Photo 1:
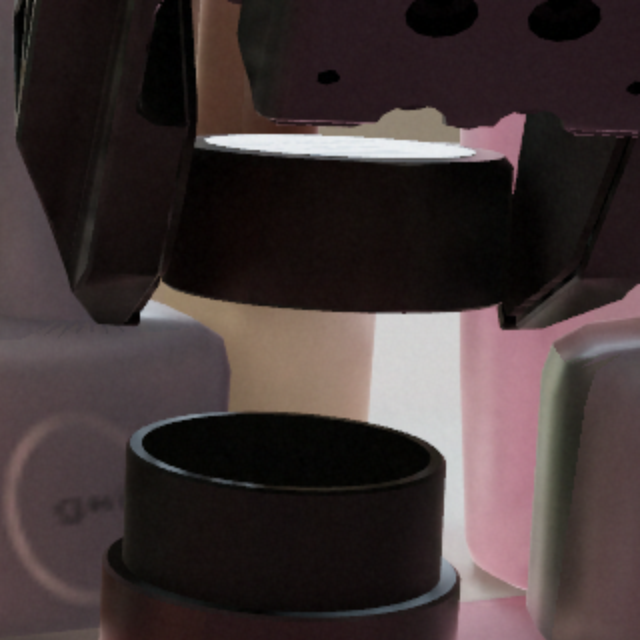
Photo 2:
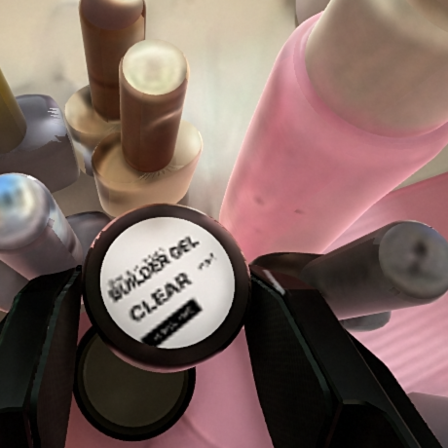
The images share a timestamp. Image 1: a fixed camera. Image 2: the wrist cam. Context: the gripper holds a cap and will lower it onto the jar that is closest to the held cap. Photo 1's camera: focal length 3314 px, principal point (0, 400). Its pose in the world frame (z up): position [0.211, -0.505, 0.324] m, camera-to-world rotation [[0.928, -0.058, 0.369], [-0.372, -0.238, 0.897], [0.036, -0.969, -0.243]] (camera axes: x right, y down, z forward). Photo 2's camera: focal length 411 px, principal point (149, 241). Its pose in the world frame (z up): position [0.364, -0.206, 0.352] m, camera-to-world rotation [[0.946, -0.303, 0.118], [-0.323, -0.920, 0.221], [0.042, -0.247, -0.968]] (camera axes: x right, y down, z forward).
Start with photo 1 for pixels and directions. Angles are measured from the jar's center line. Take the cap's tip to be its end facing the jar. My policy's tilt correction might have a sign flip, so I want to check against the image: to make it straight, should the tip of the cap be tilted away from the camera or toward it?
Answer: The tip should be tilted away from the camera.
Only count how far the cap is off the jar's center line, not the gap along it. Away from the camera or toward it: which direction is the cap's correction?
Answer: Toward the camera.
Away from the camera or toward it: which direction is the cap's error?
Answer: Away from the camera.
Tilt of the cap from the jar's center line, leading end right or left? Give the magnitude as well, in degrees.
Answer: 0°
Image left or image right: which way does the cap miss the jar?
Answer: Image right
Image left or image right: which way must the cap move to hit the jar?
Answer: Image left
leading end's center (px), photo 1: (333, 291)
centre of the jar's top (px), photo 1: (286, 448)
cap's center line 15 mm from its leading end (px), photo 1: (341, 151)
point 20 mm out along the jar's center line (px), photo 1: (297, 256)
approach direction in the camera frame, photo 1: [-0.04, 0.97, 0.24]
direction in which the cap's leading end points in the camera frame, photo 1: [-0.04, 0.99, 0.15]
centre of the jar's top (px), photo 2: (133, 374)
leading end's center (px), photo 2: (162, 295)
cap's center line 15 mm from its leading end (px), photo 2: (168, 280)
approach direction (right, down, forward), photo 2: [-0.04, 0.25, 0.97]
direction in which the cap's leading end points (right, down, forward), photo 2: [-0.05, 0.33, 0.94]
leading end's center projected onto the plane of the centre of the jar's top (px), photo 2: (159, 300)
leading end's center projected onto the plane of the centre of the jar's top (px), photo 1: (326, 402)
